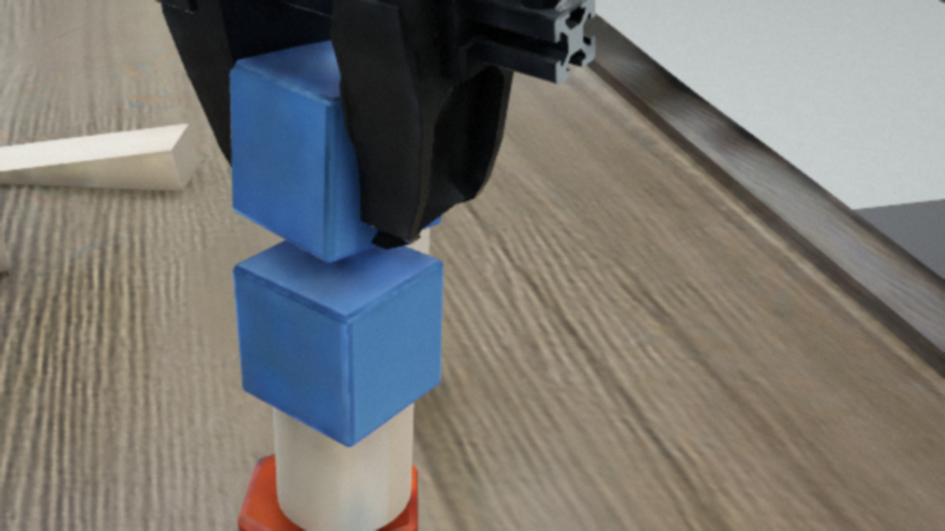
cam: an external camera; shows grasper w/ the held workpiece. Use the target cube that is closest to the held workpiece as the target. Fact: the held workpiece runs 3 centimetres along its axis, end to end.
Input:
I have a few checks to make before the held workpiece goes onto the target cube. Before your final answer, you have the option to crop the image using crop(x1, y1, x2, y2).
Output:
crop(130, 0, 540, 410)
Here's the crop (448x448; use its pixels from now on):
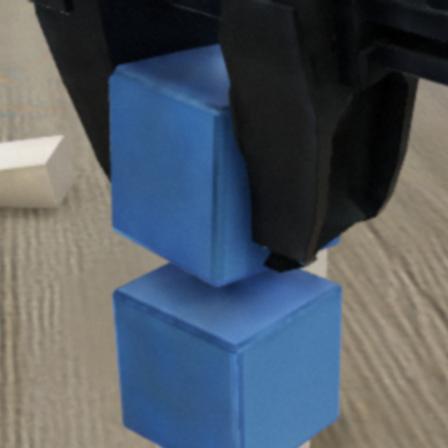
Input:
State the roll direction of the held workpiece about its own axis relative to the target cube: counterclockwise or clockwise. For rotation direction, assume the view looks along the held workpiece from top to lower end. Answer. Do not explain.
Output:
clockwise
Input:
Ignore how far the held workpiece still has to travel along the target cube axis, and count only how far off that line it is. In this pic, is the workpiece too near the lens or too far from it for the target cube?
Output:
Too far
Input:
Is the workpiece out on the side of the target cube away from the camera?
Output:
Yes
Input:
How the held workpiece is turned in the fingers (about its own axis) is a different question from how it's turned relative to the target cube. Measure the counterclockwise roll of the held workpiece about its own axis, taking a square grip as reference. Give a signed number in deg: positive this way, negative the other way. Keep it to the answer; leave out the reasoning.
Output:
-5
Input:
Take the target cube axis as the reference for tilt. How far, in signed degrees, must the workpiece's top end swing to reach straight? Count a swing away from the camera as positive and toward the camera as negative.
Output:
-2°
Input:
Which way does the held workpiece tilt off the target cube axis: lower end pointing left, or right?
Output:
left
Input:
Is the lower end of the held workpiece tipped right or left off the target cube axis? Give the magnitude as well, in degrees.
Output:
left, 3°
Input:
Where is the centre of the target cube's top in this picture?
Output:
x=228, y=287
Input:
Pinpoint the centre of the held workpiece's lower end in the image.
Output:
x=226, y=238
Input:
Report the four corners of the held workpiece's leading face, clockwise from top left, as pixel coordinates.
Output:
x=108, y=231, x=235, y=194, x=343, y=245, x=216, y=291
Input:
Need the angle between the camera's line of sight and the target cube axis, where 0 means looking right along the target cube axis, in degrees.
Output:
61°
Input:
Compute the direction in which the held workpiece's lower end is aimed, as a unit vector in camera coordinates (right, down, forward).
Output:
[-0.08, 0.89, 0.45]
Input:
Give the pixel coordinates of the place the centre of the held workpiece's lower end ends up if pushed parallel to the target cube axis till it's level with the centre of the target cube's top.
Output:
x=227, y=265
